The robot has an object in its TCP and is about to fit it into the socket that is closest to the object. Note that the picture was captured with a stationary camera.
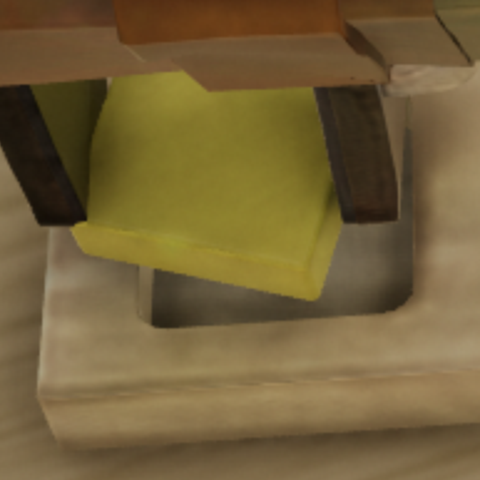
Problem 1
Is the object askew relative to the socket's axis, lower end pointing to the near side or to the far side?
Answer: far side

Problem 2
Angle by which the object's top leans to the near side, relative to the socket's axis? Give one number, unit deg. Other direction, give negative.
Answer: 8.0

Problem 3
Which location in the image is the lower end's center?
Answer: (232, 176)

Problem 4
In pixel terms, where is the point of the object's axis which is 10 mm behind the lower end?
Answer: (218, 142)

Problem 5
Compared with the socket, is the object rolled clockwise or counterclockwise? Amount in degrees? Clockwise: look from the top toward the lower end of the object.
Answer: clockwise, 17.0°

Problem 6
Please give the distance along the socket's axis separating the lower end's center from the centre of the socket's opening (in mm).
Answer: 5.6 mm

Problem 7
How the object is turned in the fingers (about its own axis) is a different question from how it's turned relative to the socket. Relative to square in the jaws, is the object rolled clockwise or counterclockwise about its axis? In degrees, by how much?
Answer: clockwise, 13.9°

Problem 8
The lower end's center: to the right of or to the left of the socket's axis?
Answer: left

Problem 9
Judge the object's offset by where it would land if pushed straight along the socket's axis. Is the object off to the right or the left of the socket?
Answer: It's off to the left.

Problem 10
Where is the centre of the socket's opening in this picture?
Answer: (276, 202)

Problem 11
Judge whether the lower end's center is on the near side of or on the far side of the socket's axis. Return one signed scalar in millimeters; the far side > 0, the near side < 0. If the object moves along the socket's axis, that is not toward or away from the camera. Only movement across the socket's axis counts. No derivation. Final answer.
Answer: 1.7

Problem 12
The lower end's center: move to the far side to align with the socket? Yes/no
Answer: no

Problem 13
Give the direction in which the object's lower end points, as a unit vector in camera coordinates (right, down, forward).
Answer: [0.05, 0.40, 0.91]

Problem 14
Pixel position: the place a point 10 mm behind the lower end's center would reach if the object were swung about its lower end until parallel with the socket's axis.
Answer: (220, 132)
